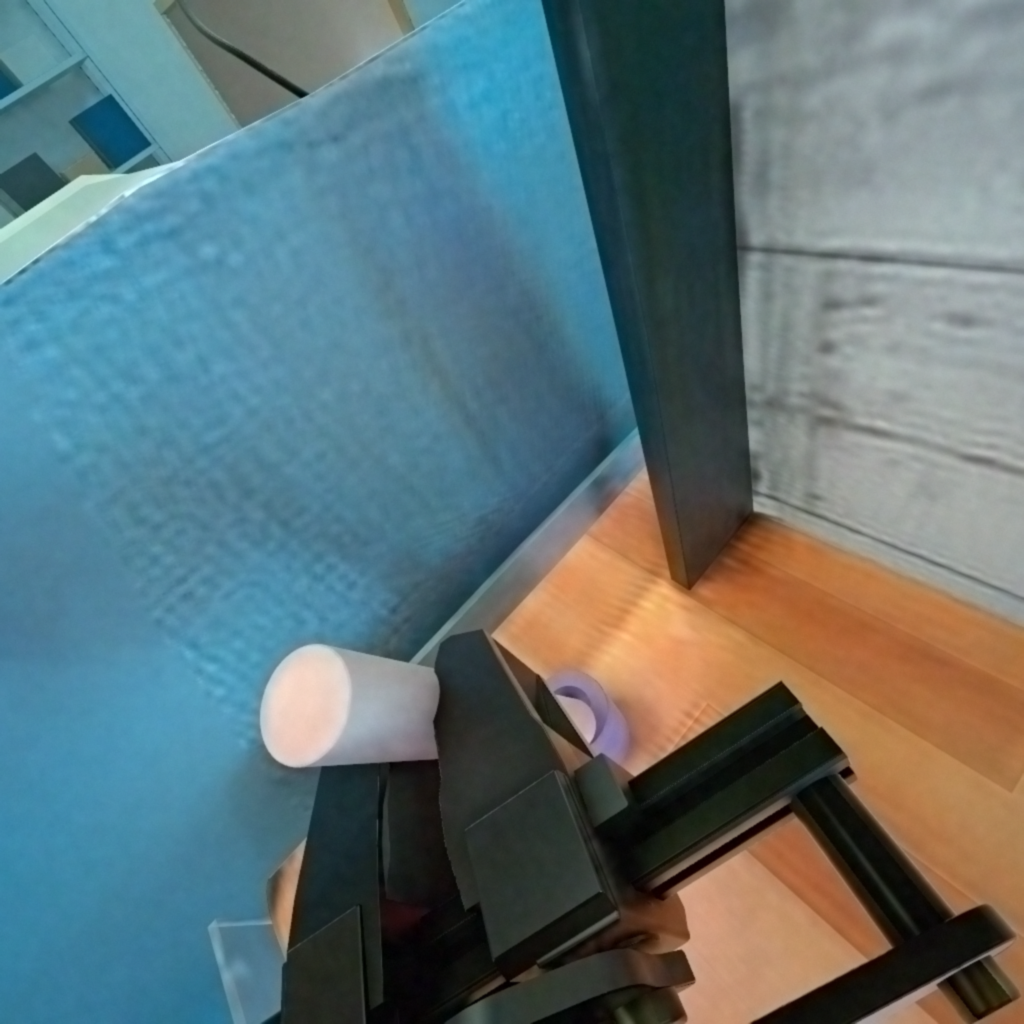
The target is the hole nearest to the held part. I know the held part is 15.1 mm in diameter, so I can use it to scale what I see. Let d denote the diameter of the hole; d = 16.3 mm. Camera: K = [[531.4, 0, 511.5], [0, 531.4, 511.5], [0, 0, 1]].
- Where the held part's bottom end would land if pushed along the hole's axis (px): (576, 727)
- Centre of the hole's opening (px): (567, 710)
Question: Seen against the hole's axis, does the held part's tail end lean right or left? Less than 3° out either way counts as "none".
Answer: none
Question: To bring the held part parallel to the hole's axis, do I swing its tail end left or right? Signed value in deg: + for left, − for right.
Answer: -2
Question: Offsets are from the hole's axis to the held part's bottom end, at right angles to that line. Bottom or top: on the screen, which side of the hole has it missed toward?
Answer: bottom
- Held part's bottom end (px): (572, 724)
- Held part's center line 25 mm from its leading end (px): (545, 721)
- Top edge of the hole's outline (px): (566, 685)
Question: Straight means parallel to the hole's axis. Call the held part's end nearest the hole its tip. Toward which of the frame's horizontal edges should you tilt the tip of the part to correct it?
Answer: Toward the bottom edge
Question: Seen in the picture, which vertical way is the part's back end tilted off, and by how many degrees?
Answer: Down, 14°
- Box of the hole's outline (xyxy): [544, 685, 591, 736]
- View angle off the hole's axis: 24°
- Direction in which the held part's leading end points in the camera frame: [0.40, 0.36, 0.84]
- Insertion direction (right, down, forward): [0.37, 0.58, 0.73]
